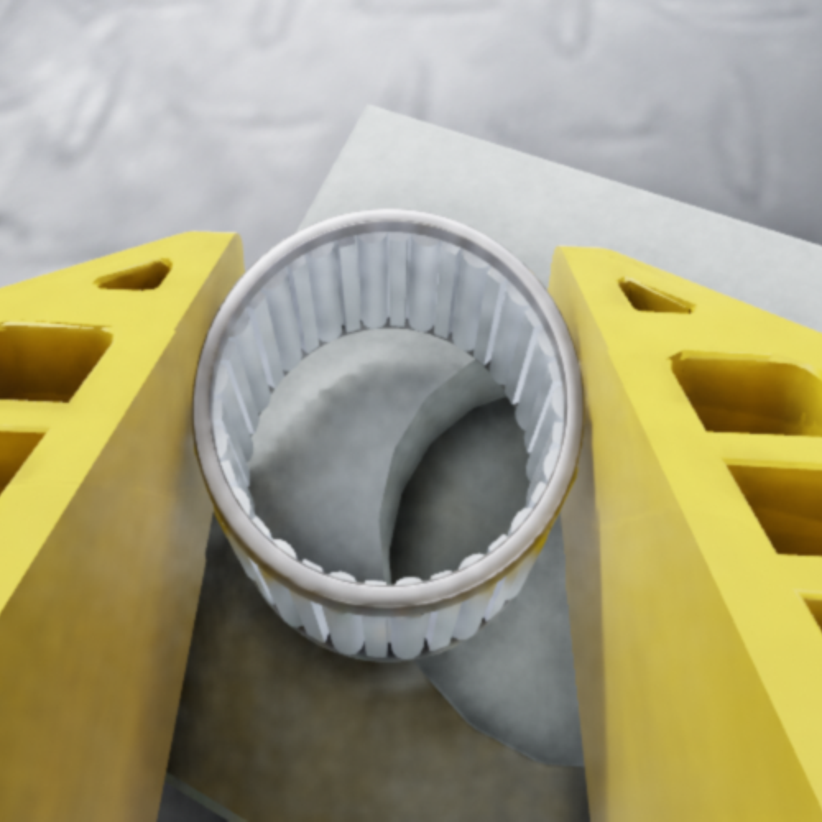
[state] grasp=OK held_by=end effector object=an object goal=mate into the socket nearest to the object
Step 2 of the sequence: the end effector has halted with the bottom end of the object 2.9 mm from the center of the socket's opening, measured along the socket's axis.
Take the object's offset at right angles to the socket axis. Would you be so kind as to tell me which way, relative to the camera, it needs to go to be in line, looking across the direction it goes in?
Toward the camera
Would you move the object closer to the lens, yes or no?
Yes
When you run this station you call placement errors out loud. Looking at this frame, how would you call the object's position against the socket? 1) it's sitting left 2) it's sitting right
1
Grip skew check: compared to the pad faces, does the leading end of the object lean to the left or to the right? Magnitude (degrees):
0 degrees
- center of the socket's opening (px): (565, 526)
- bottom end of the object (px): (389, 468)
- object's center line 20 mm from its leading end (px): (388, 390)
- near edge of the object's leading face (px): (382, 662)
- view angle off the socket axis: 15 degrees
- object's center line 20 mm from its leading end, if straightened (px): (371, 389)
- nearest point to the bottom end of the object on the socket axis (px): (567, 517)
